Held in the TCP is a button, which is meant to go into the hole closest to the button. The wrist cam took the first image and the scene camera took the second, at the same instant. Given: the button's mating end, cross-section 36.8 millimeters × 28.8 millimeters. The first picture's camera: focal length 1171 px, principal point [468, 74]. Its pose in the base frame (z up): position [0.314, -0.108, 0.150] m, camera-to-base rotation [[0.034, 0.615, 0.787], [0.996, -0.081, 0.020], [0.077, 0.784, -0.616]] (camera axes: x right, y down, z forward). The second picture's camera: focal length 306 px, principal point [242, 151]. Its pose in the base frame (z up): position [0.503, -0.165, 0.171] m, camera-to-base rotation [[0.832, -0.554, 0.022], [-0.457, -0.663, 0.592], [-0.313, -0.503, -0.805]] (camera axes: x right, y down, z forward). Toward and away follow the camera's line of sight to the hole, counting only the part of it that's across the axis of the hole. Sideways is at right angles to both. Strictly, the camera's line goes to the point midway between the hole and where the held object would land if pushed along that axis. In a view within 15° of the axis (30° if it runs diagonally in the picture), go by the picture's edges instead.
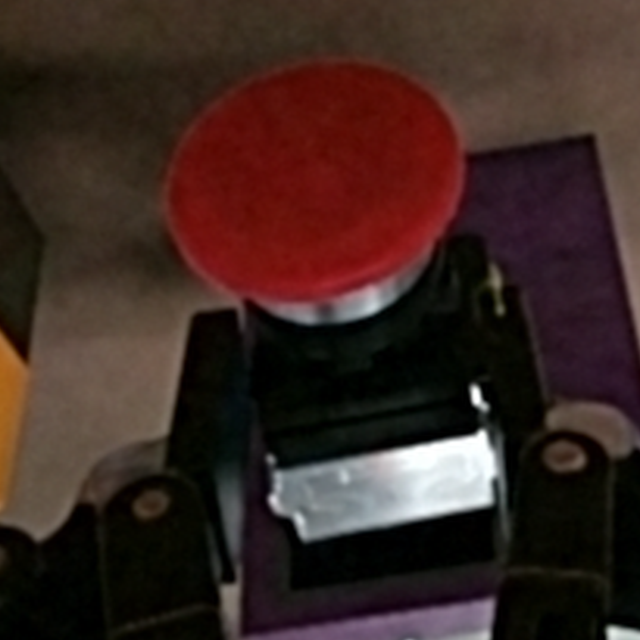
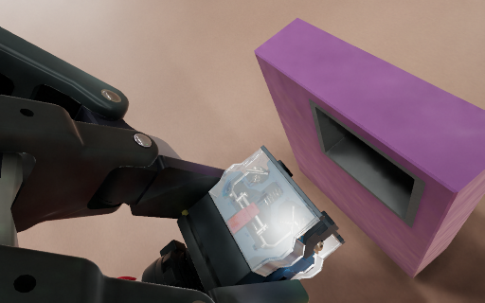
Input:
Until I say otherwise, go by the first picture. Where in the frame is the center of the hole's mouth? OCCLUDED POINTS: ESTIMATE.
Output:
[387, 493]

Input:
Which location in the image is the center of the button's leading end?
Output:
[391, 450]

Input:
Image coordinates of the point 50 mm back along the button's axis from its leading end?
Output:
[346, 283]

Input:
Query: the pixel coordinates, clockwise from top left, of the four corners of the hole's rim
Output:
[287, 432], [476, 402], [495, 559], [290, 591]

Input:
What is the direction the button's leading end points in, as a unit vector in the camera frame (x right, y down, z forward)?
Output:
[0.09, 0.71, 0.70]

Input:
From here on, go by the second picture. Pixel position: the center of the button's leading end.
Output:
[307, 191]

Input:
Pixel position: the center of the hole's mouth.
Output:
[359, 163]

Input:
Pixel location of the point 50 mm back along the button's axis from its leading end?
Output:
[195, 282]

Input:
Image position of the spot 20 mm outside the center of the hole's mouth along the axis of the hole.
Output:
[313, 201]

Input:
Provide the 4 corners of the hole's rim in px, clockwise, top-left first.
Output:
[314, 106], [414, 179], [404, 220], [325, 153]

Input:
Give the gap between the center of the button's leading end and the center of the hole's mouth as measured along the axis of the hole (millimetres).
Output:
19 mm

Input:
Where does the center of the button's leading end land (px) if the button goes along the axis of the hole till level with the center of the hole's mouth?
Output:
[349, 156]

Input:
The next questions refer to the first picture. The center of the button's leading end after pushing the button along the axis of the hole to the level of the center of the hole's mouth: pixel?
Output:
[410, 485]

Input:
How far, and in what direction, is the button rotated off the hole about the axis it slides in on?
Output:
3 degrees counterclockwise

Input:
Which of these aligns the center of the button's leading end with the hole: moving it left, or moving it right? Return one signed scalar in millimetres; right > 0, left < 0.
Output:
-4

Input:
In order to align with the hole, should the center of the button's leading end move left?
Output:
Yes

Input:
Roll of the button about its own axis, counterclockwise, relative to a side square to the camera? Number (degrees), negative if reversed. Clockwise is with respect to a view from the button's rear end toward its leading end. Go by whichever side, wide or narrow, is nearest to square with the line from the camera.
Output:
-8

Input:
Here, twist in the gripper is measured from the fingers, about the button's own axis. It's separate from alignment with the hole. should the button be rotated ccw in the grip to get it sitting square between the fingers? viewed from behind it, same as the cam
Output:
no

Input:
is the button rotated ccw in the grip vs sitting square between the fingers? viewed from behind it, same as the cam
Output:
yes

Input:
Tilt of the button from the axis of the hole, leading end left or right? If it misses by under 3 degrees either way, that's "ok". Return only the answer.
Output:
Left

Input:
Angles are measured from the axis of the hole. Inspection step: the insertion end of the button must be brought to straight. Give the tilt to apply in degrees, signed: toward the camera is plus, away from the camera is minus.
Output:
-6°

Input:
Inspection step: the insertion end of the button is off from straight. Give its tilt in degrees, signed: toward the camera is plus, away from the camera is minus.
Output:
6°
